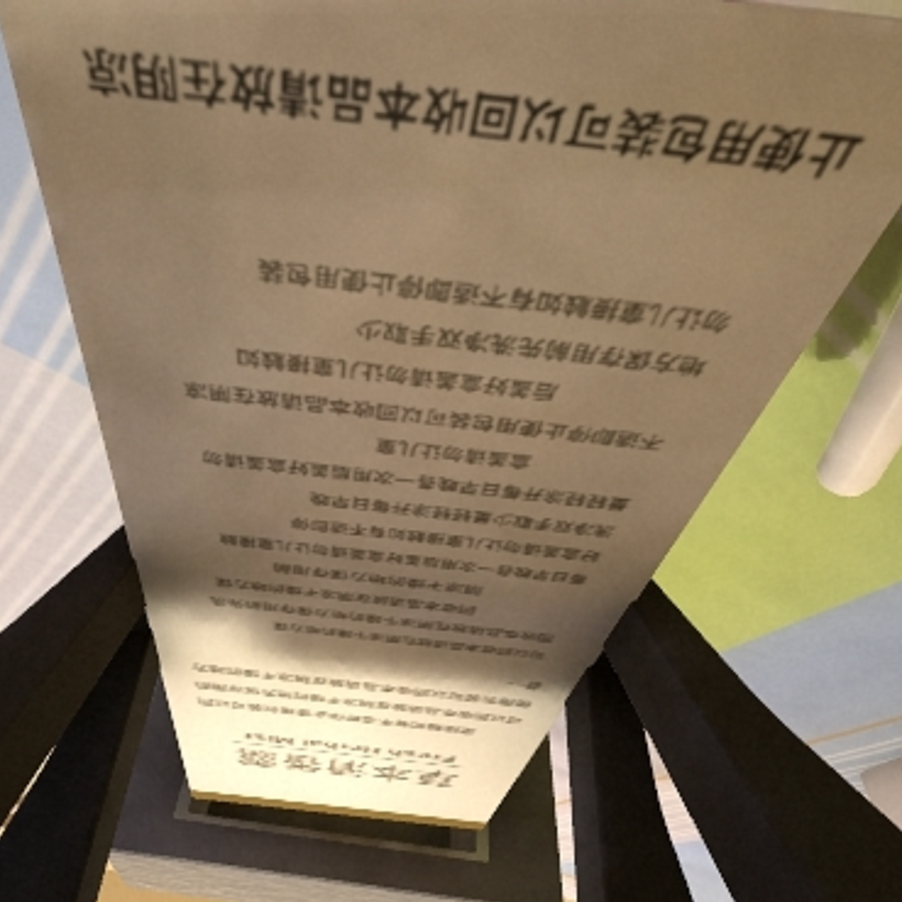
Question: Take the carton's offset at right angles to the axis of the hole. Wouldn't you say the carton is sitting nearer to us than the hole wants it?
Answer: No
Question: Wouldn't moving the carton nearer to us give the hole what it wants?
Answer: Yes
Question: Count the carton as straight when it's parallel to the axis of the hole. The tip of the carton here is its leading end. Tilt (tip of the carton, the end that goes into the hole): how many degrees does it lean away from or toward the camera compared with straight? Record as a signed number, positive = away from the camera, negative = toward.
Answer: -2°
